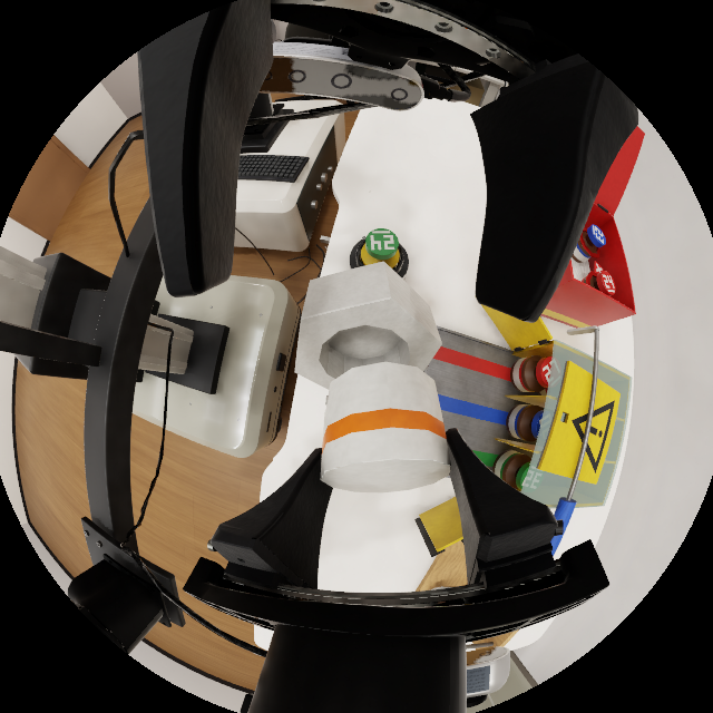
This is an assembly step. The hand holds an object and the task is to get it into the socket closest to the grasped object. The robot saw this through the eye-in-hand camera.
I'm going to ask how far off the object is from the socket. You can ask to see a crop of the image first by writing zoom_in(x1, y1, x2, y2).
zoom_in(170, 200, 520, 550)
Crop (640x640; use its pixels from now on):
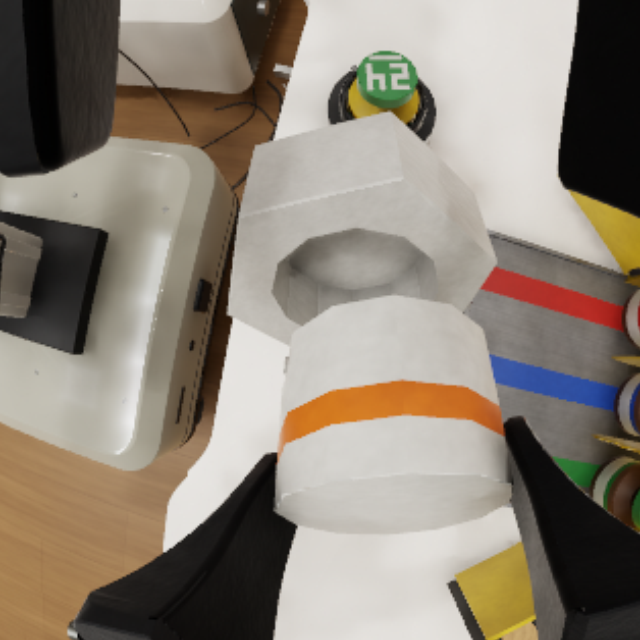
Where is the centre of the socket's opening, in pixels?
(355, 291)
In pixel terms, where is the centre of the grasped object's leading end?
(386, 360)
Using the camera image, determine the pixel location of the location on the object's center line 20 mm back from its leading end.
(389, 417)
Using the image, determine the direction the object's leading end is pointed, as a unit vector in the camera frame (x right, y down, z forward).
[0.00, -0.75, 0.67]
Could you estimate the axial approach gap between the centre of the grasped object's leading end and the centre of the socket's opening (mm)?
40.2
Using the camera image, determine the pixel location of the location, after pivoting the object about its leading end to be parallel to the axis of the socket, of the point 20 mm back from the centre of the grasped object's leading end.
(390, 418)
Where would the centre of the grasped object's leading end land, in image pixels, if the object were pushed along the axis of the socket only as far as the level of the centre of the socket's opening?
(378, 267)
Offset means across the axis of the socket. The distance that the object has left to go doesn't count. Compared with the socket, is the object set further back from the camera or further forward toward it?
Further forward
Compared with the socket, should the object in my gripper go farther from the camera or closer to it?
It should go farther from the camera.
